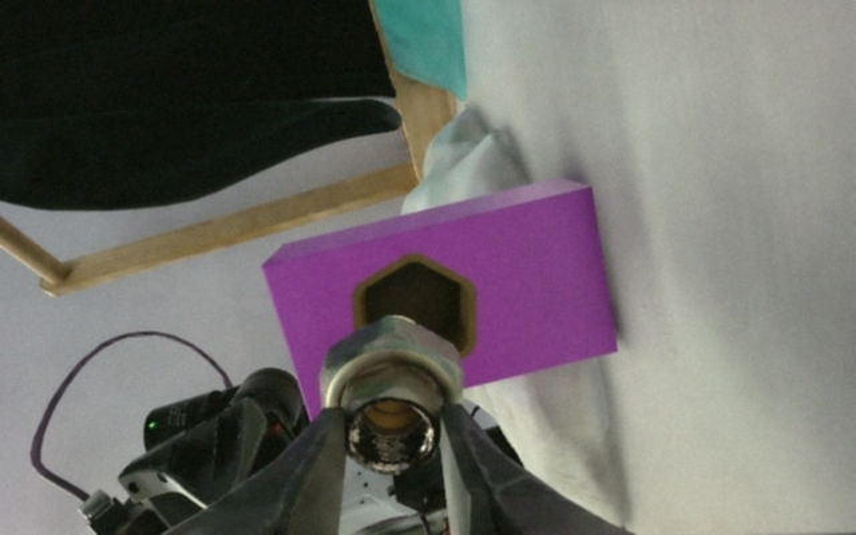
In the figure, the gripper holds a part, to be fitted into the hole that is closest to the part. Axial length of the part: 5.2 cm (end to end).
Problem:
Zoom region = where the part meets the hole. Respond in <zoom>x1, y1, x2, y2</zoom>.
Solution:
<zoom>250, 220, 530, 500</zoom>
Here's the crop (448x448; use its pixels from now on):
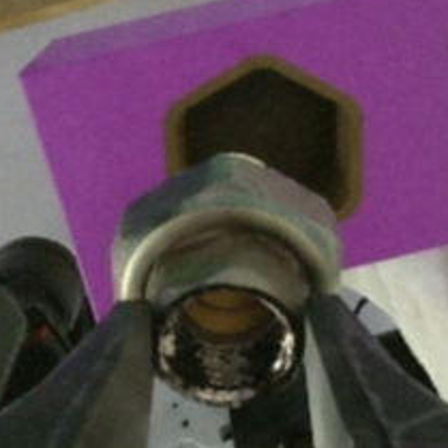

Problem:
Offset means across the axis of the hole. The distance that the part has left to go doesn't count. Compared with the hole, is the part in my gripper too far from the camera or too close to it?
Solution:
It's too close to the camera.

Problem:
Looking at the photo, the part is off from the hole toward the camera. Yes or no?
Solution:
Yes

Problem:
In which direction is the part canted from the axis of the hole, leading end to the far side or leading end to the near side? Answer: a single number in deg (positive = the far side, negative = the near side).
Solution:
-7

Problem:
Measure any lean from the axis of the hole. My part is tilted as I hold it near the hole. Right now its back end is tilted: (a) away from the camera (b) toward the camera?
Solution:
a

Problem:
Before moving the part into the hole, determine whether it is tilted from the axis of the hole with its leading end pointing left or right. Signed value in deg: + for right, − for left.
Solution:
+1

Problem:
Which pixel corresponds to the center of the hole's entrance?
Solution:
[264, 160]

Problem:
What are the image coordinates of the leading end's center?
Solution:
[231, 191]

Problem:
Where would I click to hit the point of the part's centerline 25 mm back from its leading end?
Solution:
[229, 255]

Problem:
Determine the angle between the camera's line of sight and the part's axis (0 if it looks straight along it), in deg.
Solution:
29

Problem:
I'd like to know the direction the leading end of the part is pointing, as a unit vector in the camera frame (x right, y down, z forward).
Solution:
[-0.04, -0.36, 0.93]

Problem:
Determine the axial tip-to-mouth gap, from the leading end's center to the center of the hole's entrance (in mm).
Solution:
27.2

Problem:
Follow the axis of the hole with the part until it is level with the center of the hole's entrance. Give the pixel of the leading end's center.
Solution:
[231, 151]
